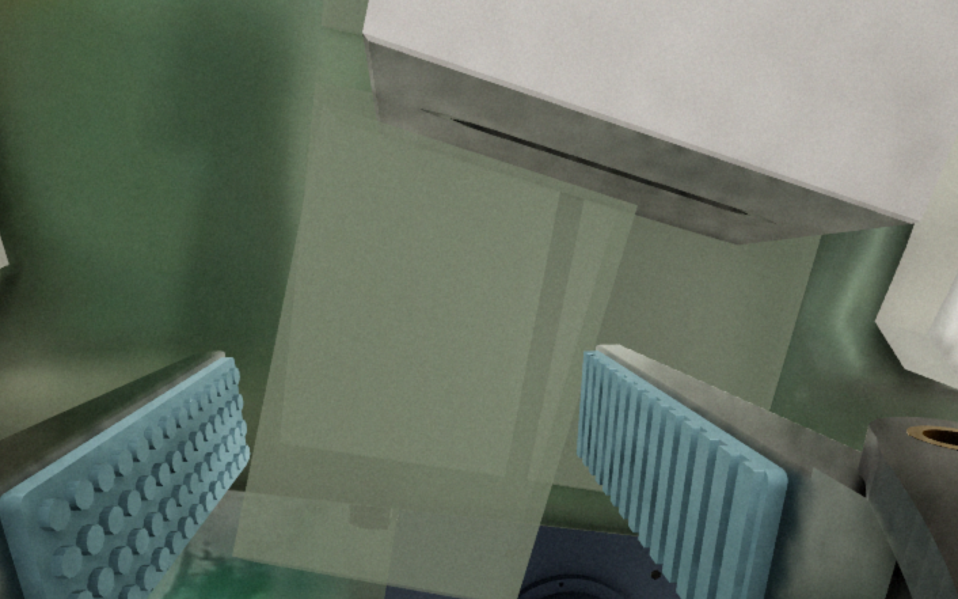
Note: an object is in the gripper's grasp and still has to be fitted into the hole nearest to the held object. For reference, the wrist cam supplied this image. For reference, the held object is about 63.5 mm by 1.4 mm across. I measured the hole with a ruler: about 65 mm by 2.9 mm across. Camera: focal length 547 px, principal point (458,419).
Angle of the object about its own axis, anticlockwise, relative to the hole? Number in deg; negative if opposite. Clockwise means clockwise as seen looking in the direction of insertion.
-1
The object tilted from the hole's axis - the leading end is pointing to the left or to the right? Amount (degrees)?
0 deg
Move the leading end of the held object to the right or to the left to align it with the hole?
Right
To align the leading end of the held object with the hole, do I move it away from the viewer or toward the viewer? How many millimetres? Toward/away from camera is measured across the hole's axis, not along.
Away, 5.4 mm
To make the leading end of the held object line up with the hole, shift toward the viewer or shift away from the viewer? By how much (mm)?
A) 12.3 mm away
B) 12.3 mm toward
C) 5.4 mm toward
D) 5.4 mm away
D
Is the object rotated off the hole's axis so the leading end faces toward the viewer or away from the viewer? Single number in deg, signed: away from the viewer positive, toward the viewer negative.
2
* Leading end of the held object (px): (488,157)
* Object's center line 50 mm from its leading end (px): (425,405)
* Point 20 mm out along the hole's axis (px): (577,269)
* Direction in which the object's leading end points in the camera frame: [0.26, -0.95, -0.17]
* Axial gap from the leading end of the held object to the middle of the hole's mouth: 4.7 mm
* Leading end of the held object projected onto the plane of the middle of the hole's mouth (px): (495,131)
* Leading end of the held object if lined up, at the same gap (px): (600,193)
